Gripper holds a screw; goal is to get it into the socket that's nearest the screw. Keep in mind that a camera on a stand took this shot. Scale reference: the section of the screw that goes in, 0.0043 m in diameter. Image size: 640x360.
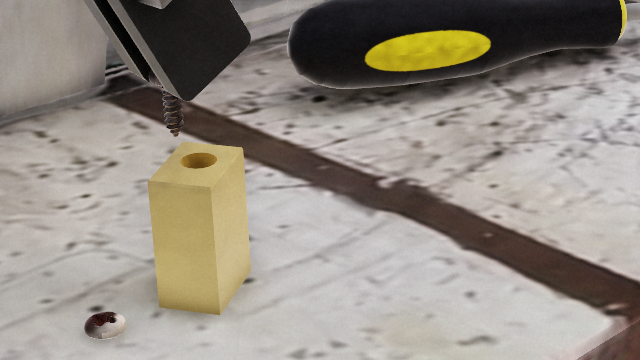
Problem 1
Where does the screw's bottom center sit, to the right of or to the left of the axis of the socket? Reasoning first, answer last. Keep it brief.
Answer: Bottom at (176, 135), socket at (198, 160)
Gap along the axis ≈ 4.6 mm
Pushed straight in, it lands at (177, 154)
Its miss has a component of 20.4 px to the left
Scale that way ≈ 4.44 px/mm
Offset = 20.4 / 4.44 = 4.6 mm
Answer: Left
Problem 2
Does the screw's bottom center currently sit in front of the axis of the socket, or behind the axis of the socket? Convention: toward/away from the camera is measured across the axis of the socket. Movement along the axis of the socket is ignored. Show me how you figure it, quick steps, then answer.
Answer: Bottom at (176, 135), socket at (198, 160)
Gap along the axis ≈ 4.6 mm
Pushed straight in, it lands at (177, 154)
Its miss has a component of 8.1 px away from the viewer
Scale that way ≈ 1.89 px/mm
Offset = 8.1 / 1.89 = 4.3 mm
Answer: Behind
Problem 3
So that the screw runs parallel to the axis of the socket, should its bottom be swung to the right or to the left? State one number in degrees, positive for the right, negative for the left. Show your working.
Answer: Bottom at (176, 135)
10 mm back along its center line: (172, 95)
If it were straight, that would be at (172, 94)
The difference has a component of 0.2 px to the left
At about 4.5 px/mm, that's 0.2 / 4.5 = 0.0 mm
Its back end leans asin(0.0 / 10) = 0° that way
Answer: 0
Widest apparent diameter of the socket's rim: 37 px
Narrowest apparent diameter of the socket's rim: 16 px
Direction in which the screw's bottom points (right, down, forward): [0.04, 0.89, 0.45]
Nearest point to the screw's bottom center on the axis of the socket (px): (197, 141)
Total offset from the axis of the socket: 6.3 mm
